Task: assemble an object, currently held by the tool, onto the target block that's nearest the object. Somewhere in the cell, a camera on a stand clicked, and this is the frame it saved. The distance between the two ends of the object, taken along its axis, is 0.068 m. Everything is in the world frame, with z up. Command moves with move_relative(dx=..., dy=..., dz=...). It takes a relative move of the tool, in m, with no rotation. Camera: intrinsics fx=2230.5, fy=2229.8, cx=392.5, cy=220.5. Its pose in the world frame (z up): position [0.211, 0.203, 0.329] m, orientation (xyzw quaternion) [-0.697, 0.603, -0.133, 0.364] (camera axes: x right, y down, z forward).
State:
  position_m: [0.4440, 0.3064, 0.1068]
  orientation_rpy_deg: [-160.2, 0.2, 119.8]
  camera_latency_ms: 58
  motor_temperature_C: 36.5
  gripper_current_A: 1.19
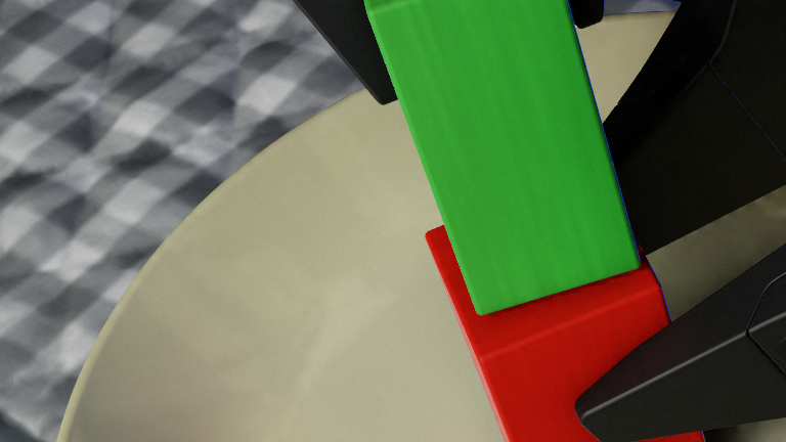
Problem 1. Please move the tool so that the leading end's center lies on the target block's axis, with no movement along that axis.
move_relative(dx=-0.0039, dy=0.0002, dz=0.0000)

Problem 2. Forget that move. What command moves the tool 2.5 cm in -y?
move_relative(dx=0.0000, dy=-0.0250, dz=0.0000)
